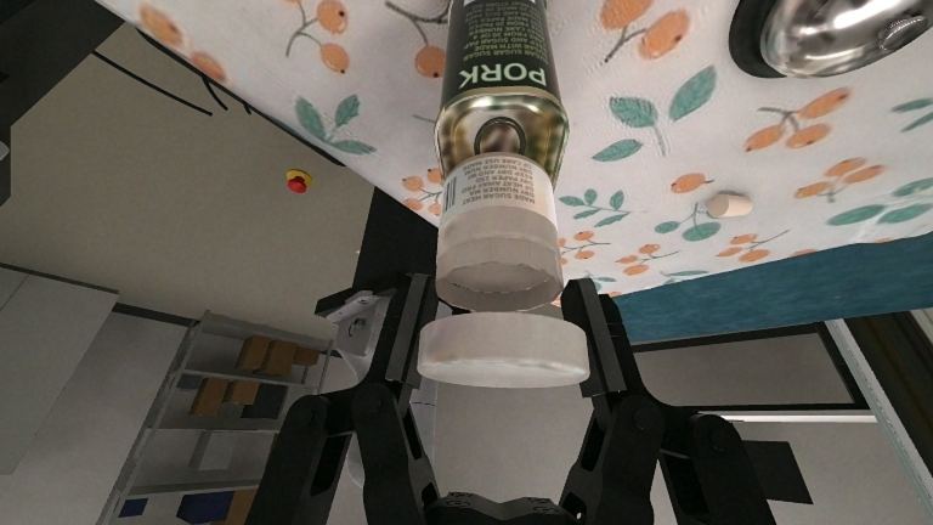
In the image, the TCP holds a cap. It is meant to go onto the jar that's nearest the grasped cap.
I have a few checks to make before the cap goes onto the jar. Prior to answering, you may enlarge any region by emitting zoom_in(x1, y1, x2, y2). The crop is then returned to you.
zoom_in(380, 200, 620, 440)
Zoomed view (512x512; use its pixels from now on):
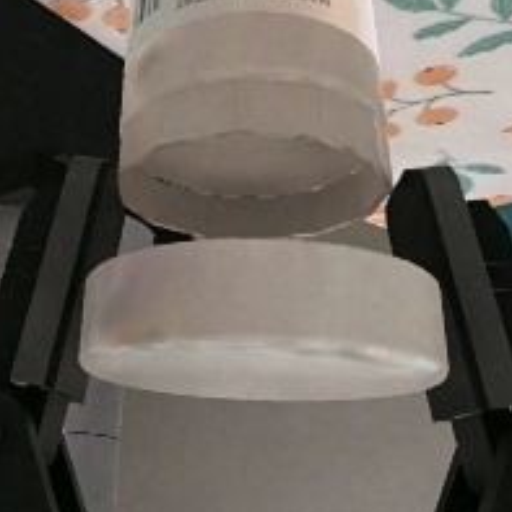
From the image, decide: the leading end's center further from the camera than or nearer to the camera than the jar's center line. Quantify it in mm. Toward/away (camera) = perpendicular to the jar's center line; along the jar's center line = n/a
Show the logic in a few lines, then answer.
Leading end at (257, 294), jar at (251, 195)
Gap along the axis ≈ 18.6 mm
Pushed straight on, it lands at (255, 187)
Its miss has a component of 7.7 px nearer to the camera
Scale that way ≈ 2.29 px/mm
Offset = 7.7 / 2.29 = 3.4 mm
Final answer: Nearer, 3.4 mm
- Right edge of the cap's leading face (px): (434, 297)
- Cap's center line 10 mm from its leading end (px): (258, 359)
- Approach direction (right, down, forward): [0.03, -0.88, 0.48]
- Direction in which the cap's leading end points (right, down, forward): [0.04, -0.88, 0.47]
